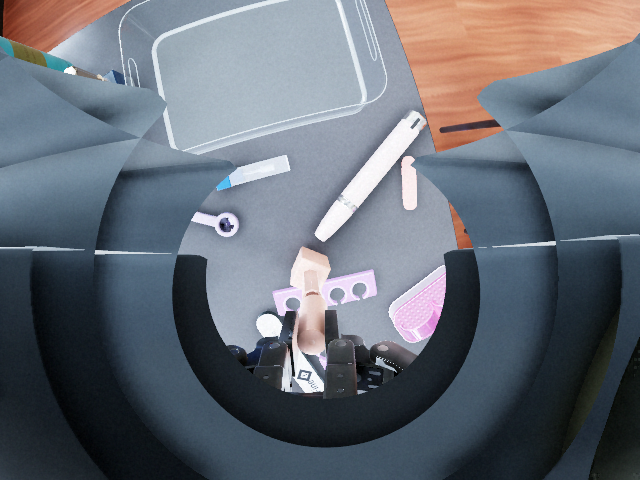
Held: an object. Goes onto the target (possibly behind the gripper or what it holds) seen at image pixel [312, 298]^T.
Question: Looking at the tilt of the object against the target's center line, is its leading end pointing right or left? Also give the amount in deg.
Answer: Right, 3.6°

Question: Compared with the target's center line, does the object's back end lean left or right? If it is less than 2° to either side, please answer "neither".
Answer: Left

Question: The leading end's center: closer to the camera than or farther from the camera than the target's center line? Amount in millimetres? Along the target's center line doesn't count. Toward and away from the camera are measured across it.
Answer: Farther, 4 mm

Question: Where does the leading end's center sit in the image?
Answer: (313, 306)

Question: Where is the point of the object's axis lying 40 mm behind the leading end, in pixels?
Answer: (312, 336)

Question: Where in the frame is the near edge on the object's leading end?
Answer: (312, 294)

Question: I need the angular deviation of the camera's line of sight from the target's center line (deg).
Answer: 23.0°

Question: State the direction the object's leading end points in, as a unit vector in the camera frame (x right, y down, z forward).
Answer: [0.01, -0.22, 0.97]

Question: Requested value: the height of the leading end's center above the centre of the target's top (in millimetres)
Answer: 4 mm

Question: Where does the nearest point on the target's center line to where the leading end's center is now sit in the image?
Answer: (312, 301)

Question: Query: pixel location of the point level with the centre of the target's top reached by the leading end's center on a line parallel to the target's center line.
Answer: (313, 304)
